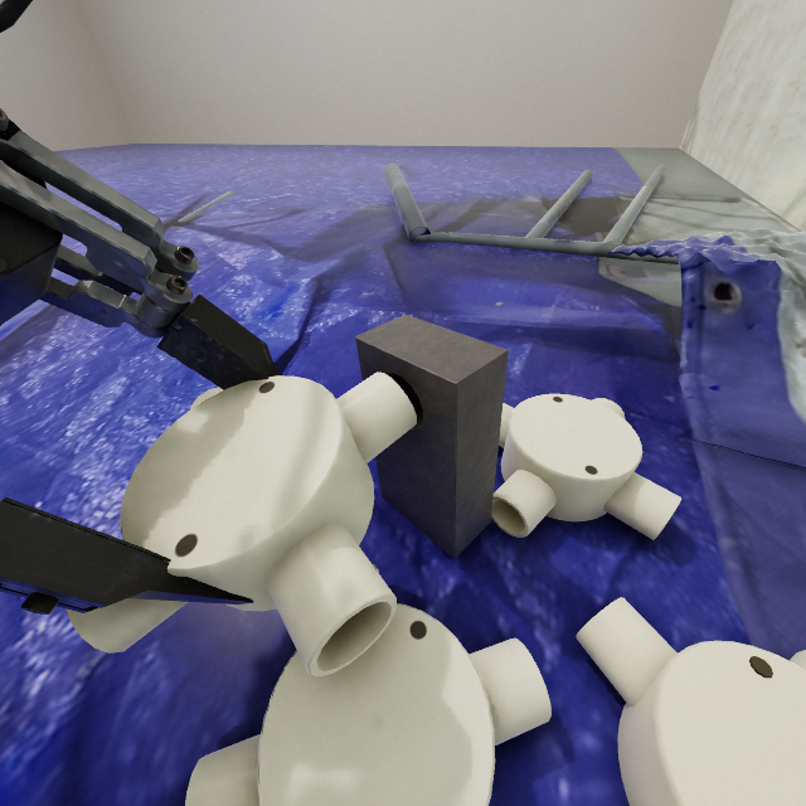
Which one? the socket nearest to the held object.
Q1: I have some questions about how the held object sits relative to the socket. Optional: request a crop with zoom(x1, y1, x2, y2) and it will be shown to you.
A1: zoom(70, 280, 460, 670)
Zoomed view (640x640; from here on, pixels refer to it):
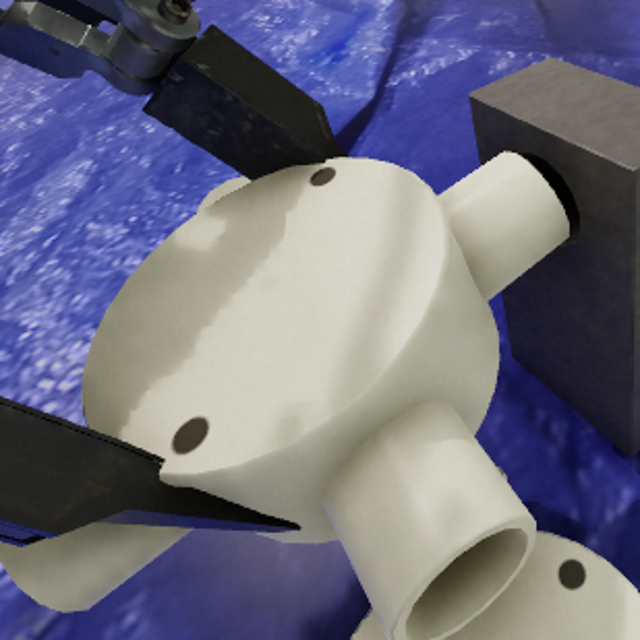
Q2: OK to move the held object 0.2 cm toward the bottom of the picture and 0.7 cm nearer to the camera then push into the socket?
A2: No. That move goes the wrong way. Swing the held object's tail end 5 degrees toward the top of the picture and 13 degrees nearer to the camera, pivoting on its leading end. Shift the held object 0.2 cm toward the bottom of the picture and 0.7 cm further from the camera. Then push it straight in.
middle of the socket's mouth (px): (542, 200)
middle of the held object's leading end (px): (535, 195)
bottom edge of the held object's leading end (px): (567, 238)
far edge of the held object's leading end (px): (522, 202)
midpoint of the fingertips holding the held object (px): (367, 365)
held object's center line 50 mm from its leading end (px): (346, 333)
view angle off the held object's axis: 72 degrees
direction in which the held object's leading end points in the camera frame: [0.76, -0.57, 0.31]
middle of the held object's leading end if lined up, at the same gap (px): (527, 209)
